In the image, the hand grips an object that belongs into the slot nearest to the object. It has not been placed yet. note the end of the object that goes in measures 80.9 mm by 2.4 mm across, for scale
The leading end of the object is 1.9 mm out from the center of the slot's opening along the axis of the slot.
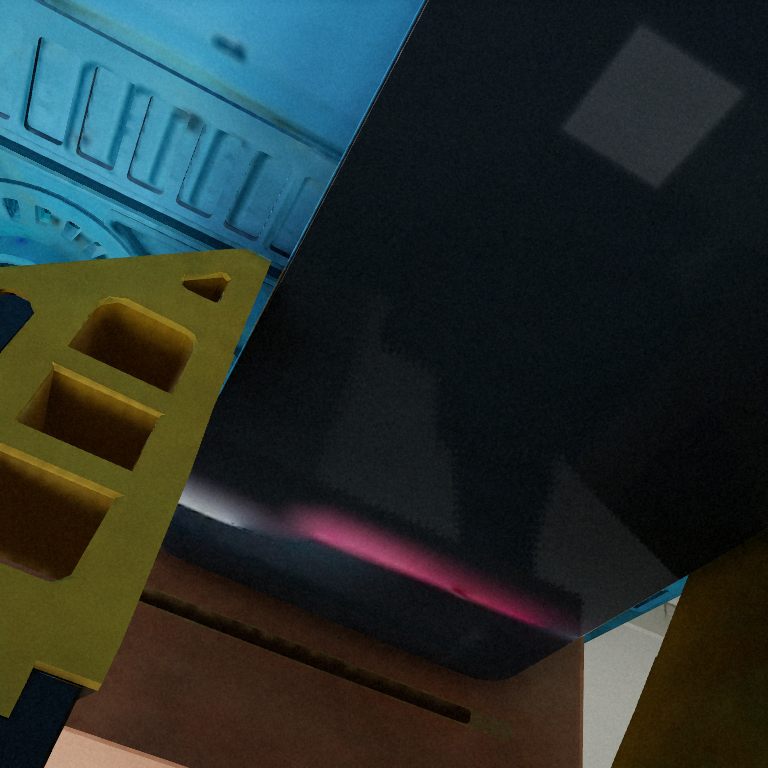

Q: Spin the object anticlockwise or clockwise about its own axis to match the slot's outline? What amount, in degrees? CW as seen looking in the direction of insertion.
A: anticlockwise, 1°
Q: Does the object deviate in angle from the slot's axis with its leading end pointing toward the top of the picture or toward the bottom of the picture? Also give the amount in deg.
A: down, 1°
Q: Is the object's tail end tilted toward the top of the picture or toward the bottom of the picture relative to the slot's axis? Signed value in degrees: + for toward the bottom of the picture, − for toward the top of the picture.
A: -1
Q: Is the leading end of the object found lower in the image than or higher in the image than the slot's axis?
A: higher
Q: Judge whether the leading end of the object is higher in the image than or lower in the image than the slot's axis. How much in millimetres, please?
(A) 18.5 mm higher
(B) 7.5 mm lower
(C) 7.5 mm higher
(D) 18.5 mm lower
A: C
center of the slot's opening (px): (292, 650)
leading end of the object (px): (327, 616)
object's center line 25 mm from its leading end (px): (379, 565)
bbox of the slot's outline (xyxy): [95, 572, 470, 720]
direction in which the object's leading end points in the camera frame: [-0.43, 0.57, 0.70]
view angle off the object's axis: 31°
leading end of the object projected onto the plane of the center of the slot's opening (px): (323, 619)
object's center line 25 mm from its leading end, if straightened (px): (379, 568)
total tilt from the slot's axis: 1°
